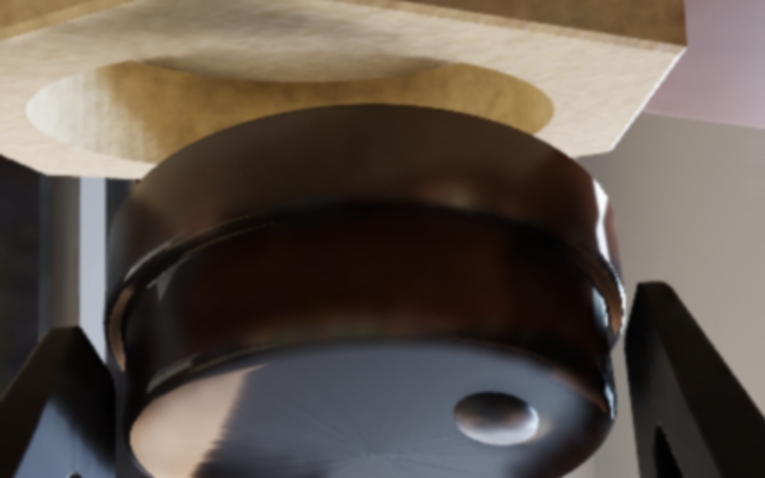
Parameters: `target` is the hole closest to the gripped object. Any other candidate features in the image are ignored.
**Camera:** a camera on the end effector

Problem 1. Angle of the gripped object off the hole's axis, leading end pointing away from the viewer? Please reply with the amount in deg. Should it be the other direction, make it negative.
27
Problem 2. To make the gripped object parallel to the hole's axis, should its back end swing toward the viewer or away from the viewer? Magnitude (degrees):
27 degrees away
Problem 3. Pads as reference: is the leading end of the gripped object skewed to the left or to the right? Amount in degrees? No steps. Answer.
0 degrees
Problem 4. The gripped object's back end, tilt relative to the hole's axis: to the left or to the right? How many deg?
1 degree left
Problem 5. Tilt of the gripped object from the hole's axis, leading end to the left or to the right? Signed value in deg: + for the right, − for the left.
1
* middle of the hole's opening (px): [301, 125]
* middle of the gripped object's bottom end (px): [369, 270]
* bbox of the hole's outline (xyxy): [27, 48, 553, 173]
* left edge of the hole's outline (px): [38, 128]
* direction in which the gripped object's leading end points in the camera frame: [-0.08, -0.83, 0.55]
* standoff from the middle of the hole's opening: 19 mm
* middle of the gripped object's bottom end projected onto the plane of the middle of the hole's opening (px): [365, 124]
